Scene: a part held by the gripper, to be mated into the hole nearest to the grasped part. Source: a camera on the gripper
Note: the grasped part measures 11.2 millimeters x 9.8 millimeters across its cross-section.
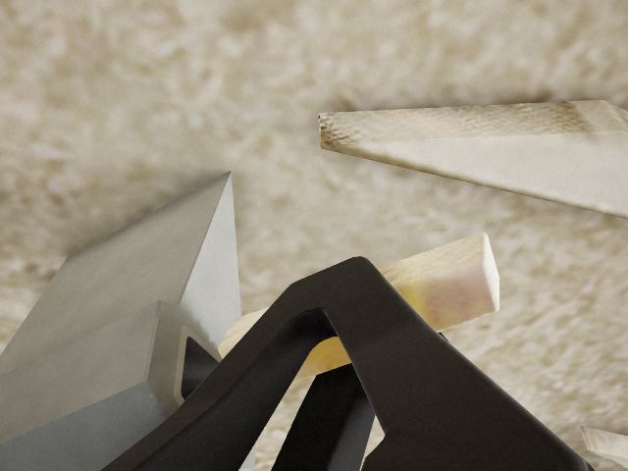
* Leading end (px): [238, 359]
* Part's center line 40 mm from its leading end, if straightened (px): [451, 268]
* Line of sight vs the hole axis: 59°
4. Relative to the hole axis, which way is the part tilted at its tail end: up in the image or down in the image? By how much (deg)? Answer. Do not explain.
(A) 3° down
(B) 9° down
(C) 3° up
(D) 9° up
A
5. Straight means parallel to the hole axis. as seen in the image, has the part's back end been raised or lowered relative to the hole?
it's been lowered.
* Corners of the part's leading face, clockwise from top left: [231, 318], [262, 368], [244, 401], [211, 349]
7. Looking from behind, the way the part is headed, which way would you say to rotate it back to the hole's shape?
Counterclockwise.
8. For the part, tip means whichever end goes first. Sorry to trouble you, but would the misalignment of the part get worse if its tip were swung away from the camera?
Yes
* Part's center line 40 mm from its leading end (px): [452, 284]
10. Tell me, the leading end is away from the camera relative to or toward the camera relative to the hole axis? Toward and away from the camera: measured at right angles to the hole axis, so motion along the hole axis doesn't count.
Away
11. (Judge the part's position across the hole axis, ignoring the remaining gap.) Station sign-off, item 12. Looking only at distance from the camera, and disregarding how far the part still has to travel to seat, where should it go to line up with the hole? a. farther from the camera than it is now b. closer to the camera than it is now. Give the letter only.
b
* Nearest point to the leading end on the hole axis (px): [234, 375]
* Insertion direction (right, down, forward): [-0.86, 0.40, 0.32]
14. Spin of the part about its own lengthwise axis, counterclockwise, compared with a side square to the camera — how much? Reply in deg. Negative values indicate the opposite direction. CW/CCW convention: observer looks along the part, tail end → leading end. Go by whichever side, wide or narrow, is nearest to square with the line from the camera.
25
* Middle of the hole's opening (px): [209, 385]
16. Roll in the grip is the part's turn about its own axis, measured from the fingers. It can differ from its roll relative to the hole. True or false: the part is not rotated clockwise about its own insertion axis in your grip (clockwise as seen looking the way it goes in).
False
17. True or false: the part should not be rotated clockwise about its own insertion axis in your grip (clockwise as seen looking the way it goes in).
True
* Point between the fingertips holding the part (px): [355, 297]
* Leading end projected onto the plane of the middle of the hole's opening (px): [213, 369]
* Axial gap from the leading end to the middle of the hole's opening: 5.2 mm
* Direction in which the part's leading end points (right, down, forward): [-0.85, 0.35, 0.40]
